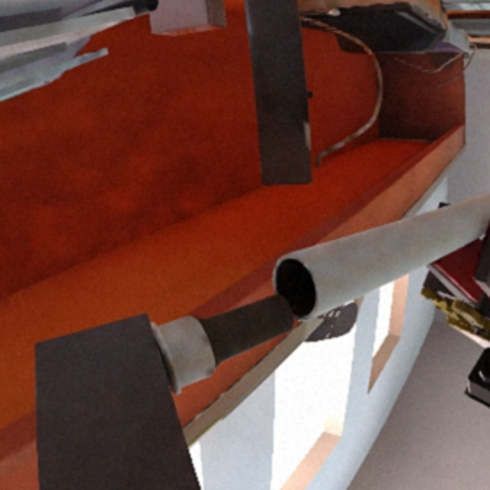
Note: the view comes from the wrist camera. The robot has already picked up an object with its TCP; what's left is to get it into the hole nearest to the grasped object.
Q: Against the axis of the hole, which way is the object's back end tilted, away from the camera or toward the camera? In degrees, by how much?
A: 13 degrees away
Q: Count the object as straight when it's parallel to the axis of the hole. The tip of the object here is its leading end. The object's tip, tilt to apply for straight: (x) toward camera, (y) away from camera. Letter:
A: y
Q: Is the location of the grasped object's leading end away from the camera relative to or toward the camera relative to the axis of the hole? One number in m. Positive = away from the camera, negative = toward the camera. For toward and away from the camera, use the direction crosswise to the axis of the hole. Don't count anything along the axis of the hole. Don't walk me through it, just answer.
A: 0.000
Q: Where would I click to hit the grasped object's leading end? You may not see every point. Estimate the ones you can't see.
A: (284, 311)
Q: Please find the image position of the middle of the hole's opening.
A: (294, 288)
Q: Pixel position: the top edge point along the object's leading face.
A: (277, 292)
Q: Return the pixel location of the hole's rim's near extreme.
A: (312, 280)
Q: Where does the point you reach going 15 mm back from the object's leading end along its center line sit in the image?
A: (220, 337)
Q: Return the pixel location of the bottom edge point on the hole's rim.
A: (305, 316)
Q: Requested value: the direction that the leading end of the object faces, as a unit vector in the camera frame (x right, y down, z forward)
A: [0.93, -0.31, 0.19]
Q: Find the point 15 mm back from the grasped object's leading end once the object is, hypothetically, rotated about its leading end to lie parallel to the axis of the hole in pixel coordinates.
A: (226, 334)
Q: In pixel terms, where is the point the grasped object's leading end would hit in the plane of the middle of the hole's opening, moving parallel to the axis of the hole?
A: (301, 304)
